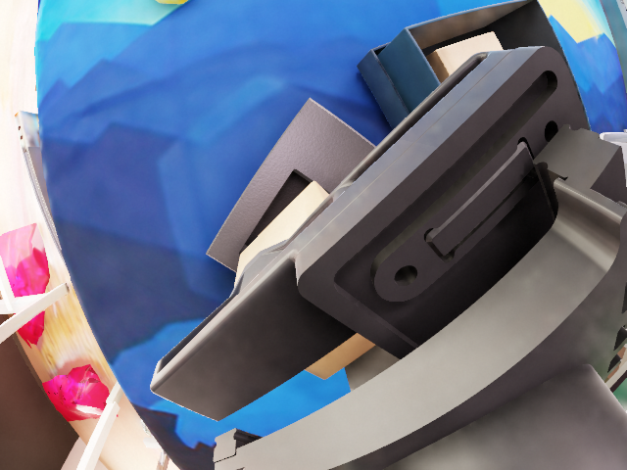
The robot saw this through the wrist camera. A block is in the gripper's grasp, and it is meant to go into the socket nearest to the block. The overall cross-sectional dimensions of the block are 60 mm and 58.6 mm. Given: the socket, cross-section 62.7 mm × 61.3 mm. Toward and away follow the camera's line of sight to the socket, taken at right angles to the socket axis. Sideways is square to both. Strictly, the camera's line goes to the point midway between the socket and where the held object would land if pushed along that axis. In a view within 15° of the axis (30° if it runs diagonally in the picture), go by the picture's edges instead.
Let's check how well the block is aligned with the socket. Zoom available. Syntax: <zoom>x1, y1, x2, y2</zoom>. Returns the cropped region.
<zoom>160, 110, 440, 390</zoom>
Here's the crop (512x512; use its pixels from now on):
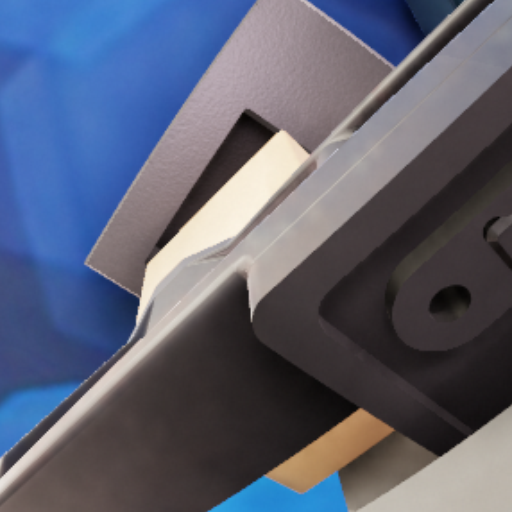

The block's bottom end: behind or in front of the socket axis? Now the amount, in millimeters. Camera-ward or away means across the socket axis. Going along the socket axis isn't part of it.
behind, 4.1 mm

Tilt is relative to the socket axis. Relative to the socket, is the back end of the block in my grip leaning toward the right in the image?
No

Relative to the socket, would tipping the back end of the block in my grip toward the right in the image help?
Yes

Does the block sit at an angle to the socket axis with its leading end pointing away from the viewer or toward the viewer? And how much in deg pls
toward, 11°

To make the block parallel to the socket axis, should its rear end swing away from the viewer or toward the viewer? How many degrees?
toward, 11°

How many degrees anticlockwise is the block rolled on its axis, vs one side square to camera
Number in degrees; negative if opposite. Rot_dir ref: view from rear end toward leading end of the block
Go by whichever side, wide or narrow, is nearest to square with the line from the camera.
32

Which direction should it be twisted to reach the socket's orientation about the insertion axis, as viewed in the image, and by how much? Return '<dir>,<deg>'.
counterclockwise,9

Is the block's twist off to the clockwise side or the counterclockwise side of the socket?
clockwise
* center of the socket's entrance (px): (269, 235)
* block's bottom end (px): (278, 257)
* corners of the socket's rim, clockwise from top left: (246, 106), (390, 208), (290, 351), (143, 263)
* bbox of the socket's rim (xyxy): [143, 106, 390, 351]
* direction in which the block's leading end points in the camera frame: [-0.12, -0.43, 0.89]

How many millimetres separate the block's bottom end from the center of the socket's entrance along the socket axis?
Can't tell exactly from nearly end-on: probably 6 to 25 mm. A side view would settle it.
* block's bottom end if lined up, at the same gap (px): (275, 244)
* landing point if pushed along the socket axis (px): (272, 247)
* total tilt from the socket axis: 14°
